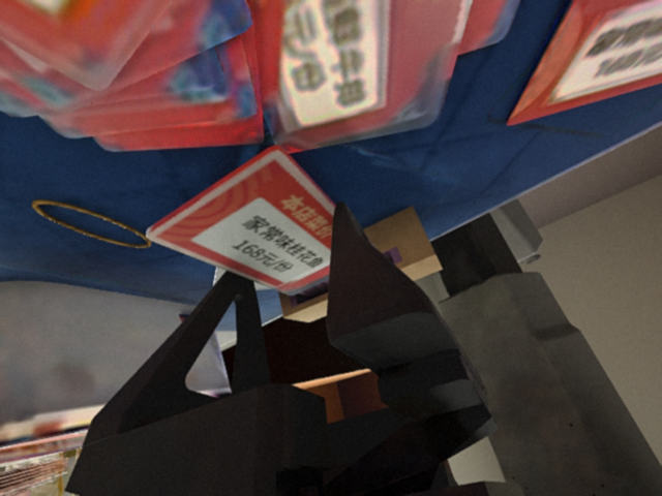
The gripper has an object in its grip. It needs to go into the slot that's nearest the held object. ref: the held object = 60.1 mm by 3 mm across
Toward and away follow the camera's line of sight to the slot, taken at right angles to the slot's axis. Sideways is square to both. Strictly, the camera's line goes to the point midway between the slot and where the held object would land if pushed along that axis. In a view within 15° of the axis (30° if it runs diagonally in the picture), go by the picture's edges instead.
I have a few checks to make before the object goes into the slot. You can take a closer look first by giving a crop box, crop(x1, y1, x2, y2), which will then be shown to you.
crop(170, 110, 450, 390)
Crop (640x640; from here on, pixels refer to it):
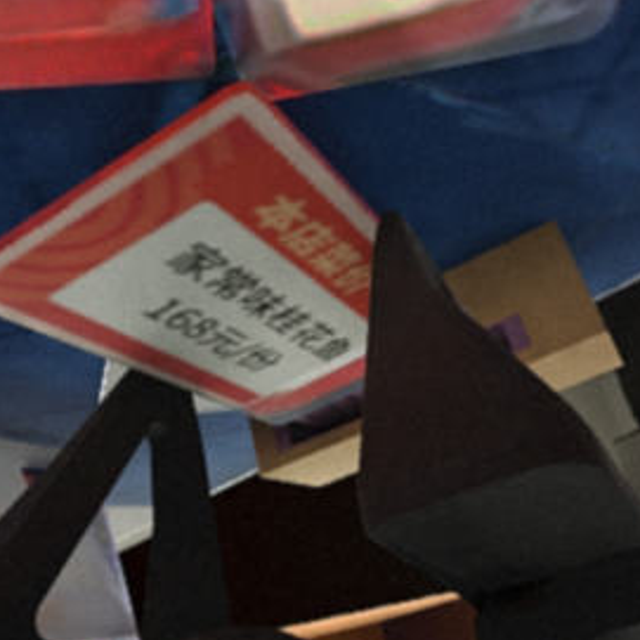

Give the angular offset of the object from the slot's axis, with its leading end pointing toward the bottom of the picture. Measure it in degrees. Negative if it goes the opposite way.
3

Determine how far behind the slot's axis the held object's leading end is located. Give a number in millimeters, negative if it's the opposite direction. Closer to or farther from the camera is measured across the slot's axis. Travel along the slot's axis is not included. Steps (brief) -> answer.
Leading end at [372, 376], slot at [392, 387]
Gap along the axis ≈ 7.0 mm
Pushed straight in, it lands at [383, 382]
Its miss has a component of 10.1 px away from the viewer
Scale that way ≈ 3.4 px/mm
Offset = 10.1 / 3.4 = 3.0 mm
Final answer: 3.0

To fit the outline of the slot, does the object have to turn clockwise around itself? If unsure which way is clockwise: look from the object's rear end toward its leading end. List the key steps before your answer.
Across its leading end, its midline runs from [278, 421] to [475, 327]
Matched to the slot, that would run from [278, 418] to [476, 330]
So it's rolled about 2° anticlockwise
Final answer: yes

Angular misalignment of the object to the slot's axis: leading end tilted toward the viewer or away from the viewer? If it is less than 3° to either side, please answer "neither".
toward

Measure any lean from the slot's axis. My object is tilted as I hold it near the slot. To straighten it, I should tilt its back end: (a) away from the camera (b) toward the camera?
b

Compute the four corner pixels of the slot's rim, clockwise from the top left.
[286, 418], [501, 322], [513, 351], [292, 445]

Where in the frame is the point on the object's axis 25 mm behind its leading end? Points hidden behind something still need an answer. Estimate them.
[322, 345]

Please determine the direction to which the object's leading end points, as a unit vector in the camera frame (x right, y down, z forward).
[0.46, 0.36, 0.82]

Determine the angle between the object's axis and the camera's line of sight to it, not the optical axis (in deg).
32

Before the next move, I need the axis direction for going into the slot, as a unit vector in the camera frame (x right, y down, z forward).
[0.43, 0.30, 0.85]

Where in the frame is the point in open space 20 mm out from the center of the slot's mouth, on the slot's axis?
[358, 369]

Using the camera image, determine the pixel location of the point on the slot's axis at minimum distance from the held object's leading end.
[381, 381]
